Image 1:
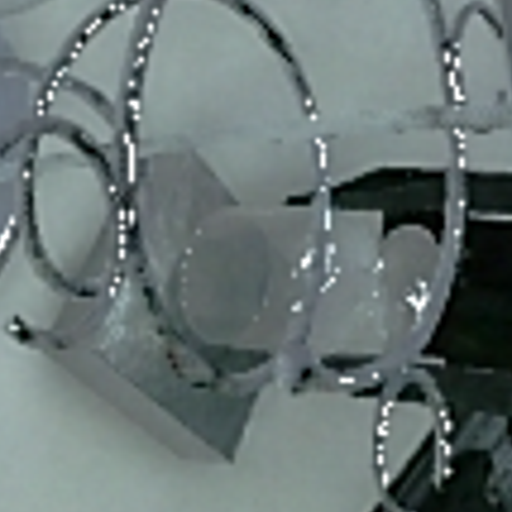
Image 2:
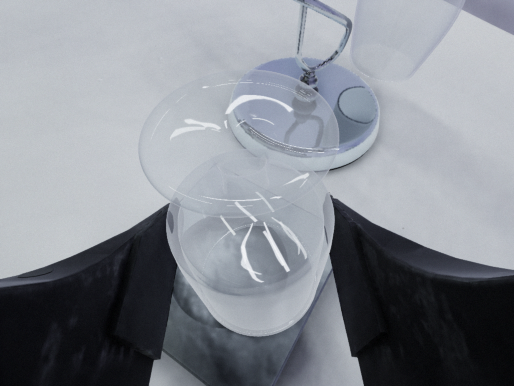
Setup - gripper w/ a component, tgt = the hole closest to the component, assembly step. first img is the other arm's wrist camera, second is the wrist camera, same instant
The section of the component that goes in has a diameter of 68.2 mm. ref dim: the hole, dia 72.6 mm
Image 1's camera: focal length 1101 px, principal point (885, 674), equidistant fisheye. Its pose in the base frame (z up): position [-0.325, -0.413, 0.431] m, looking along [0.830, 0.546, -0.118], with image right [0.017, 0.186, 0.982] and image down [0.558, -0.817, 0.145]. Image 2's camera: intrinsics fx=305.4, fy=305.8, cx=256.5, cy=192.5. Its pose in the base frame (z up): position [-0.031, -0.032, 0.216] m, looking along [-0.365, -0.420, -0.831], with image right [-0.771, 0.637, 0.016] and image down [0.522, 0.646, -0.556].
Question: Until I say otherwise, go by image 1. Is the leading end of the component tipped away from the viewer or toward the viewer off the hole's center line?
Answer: Away

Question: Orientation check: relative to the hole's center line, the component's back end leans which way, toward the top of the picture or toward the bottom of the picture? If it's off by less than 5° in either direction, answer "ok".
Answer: ok

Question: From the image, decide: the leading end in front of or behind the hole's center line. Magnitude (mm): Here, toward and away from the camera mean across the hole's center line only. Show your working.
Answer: Image 1: leading end at (228, 276), hole at (210, 312)
Image 2: leading end at (258, 273), hole at (228, 263)
Let g be the gap along the axis, d the offset away from image 1's camera, and s the offset downward in image 1
s ≈ -17.6 mm
In image 1 it looks 8.2 mm out along the axis: 0.72 g + 0.69 d + 0.01 s = 8.2
In image 2 it looks -8.3 mm out along the axis: 0.36 g - 0.92 d + 0.17 s = -8.3
Solving: g = 4.4 mm, d = 7.5 mm
Answer: 7.5 mm behind

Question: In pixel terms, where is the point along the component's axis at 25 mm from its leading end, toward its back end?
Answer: (264, 278)

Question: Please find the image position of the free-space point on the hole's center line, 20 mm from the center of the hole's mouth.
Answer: (239, 312)

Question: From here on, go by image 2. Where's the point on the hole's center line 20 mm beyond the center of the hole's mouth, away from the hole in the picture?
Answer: (226, 250)

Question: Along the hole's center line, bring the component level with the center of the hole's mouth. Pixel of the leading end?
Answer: (258, 275)

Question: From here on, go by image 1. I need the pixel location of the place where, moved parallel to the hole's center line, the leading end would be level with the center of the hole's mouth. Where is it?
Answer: (222, 276)
